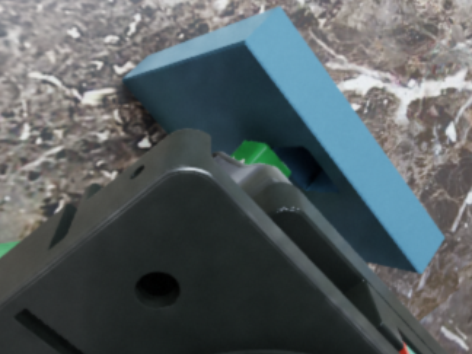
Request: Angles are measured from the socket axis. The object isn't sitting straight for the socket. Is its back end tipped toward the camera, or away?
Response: Away
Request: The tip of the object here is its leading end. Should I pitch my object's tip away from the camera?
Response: Yes.
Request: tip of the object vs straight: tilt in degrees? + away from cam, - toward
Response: -8°
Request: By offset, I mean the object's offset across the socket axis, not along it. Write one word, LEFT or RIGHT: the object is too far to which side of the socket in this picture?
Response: LEFT
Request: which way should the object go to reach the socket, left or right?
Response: right
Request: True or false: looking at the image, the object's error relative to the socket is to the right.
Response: False
